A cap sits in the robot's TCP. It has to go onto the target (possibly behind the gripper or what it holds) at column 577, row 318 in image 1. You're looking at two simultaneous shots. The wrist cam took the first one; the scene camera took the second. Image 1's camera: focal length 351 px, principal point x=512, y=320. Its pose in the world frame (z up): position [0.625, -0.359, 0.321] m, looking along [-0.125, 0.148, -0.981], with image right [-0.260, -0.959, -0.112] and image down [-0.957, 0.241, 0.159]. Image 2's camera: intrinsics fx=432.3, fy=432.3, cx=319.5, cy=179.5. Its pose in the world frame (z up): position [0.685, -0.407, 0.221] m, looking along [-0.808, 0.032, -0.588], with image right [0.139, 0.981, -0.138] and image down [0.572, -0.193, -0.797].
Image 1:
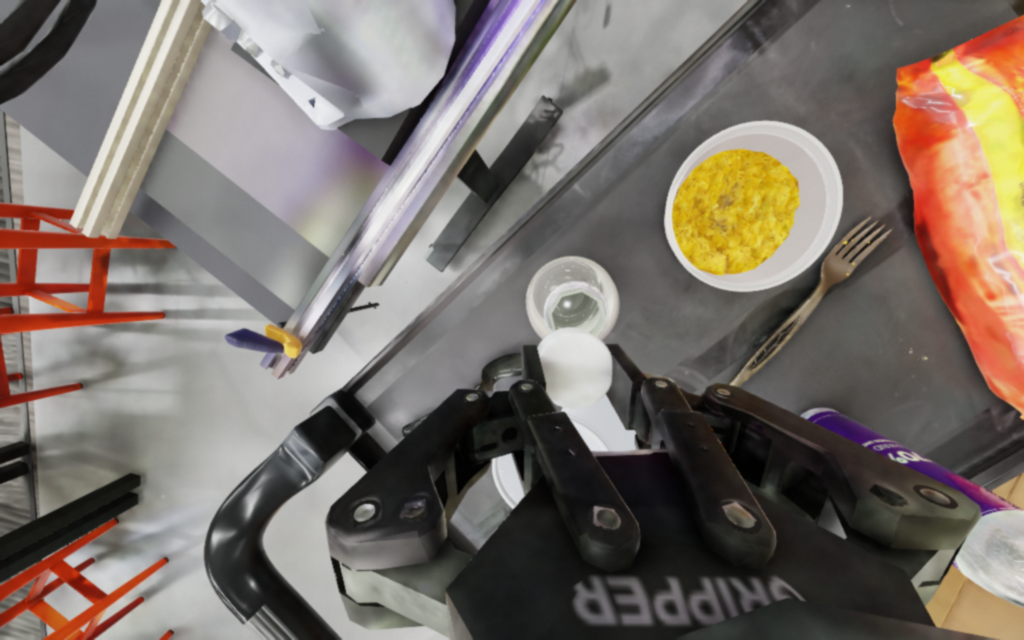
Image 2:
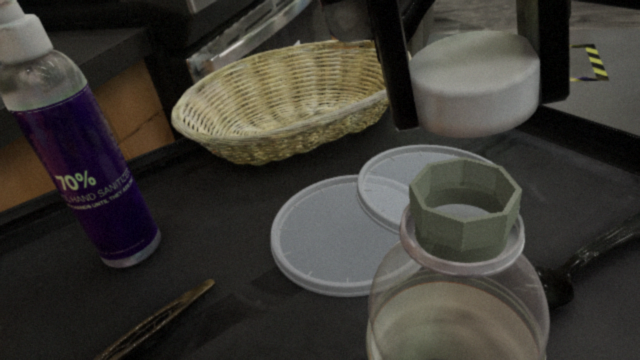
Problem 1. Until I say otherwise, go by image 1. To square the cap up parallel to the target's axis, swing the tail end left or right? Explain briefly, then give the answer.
Leading end at x=569, y=363
10 mm back along its center line: x=573, y=368
If it were straight, that would be at x=570, y=370
The difference has a component of 2.7 px right
At about 2.3 px/mm, that's 2.7 / 2.3 = 1.2 mm
Its tail end leans asin(1.2 / 10) = 7° that way, so its leading end points left
Answer: Left
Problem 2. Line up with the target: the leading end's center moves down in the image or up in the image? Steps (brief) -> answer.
Leading end at x=569, y=363, target at x=577, y=318
Gap along the axis ≈ 15.2 mm
Pushed straight on, it lands at x=568, y=355
Its miss has a component of 37.6 px down in the image
Scale that way ≈ 1.94 px/mm
Offset = 37.6 / 1.94 = 19.4 mm
Answer: Up
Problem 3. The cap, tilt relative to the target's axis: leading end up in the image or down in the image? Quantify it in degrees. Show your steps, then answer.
Leading end at x=569, y=363
10 mm back along its center line: x=573, y=368
If it were straight, that would be at x=570, y=370
The difference has a component of 1.9 px up in the image
At about 2.19 px/mm, that's 1.9 / 2.19 = 0.9 mm
Its tail end leans asin(0.9 / 10) = 5° that way, so its leading end points down in the image
Answer: 5° down
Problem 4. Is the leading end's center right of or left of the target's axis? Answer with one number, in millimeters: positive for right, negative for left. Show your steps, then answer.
Leading end at x=569, y=363, target at x=577, y=318
Gap along the axis ≈ 15.2 mm
Pushed straight on, it lands at x=568, y=355
Its miss has a component of 8.1 px left
Scale that way ≈ 2.01 px/mm
Offset = 8.1 / 2.01 = 4.0 mm
Answer: -4.0
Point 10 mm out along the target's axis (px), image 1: x=579, y=321
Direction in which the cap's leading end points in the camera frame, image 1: [-0.01, -0.08, 1.00]
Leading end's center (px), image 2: x=472, y=102
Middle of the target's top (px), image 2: x=463, y=186
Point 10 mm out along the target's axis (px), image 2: x=466, y=155
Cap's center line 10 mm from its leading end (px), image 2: x=470, y=71
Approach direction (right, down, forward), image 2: [0.14, 0.80, 0.59]
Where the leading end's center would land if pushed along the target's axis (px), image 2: x=468, y=147
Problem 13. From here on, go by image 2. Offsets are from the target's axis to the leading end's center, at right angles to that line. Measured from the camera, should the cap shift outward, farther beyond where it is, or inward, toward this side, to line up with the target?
Inward
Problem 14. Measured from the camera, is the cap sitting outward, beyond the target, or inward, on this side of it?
Outward
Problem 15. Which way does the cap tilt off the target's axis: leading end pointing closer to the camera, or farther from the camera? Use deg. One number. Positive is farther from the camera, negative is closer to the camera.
6
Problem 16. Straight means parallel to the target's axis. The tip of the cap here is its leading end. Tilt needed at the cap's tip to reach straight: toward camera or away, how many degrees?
Toward, 6°
